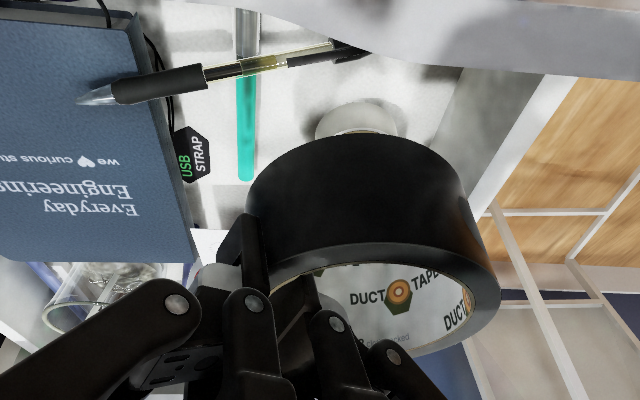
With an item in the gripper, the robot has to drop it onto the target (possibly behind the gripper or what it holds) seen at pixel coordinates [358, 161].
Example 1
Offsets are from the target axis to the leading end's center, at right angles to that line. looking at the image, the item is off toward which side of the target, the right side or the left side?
the left side

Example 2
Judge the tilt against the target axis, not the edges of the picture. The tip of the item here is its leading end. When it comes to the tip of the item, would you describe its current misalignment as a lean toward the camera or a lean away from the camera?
Away

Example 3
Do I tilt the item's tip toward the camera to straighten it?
Yes.

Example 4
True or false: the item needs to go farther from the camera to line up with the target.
True

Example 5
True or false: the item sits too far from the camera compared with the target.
False
